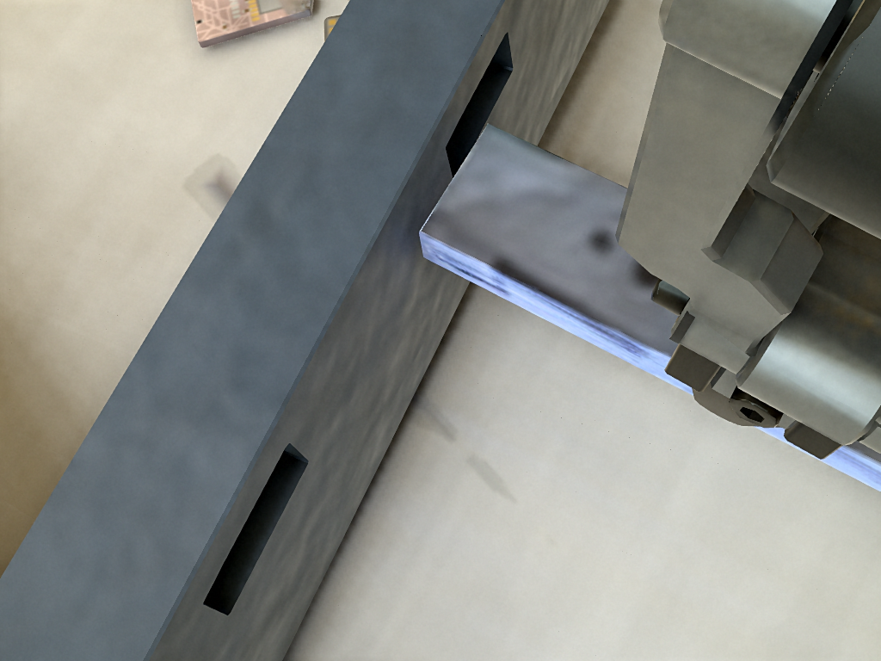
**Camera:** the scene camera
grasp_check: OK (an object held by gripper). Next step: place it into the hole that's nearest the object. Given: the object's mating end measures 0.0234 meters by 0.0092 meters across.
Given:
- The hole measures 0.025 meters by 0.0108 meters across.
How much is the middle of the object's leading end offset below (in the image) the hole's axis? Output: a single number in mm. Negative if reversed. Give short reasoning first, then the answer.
Leading end at x=454, y=188, hole at x=481, y=106
Gap along the axis ≈ 2.2 mm
Pushed straight in, it lands at x=442, y=184
Its miss has a component of 86.7 px toward the bottom of the picture
Scale that way ≈ 6.14 px/mm
Offset = 86.7 / 6.14 = 14.1 mm
=> 14.1
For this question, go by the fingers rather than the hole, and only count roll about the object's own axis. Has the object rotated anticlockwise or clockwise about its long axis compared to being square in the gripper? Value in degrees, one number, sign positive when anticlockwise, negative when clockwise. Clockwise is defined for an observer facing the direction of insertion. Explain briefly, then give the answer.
Across its leading end, its midline runs from x=417, y=243 to x=489, y=136
Square in the fingers, that would run from x=418, y=244 to x=488, y=135
So it's rolled about 1° clockwise
=> -1
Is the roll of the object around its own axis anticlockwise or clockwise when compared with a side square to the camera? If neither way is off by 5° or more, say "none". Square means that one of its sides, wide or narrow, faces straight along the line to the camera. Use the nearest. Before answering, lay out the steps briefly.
Across its leading end, its midline runs from x=417, y=243 to x=489, y=136
Square to the camera, that would run from x=425, y=253 to x=483, y=123
So it's rolled about 27° clockwise
=> clockwise
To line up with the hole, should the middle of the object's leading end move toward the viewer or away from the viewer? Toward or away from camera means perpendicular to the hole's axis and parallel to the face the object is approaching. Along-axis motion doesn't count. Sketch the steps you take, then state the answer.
Leading end at x=454, y=188, hole at x=481, y=106
Gap along the axis ≈ 2.2 mm
Pushed straight in, it lands at x=442, y=184
Its miss has a component of 13.8 px toward the viewer
Scale that way ≈ 1.99 px/mm
Offset = 13.8 / 1.99 = 6.9 mm
=> away
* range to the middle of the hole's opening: 17.4 cm
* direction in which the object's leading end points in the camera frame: [-0.86, -0.43, 0.28]
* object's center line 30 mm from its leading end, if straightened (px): x=629, y=246
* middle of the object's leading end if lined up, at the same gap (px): x=492, y=109
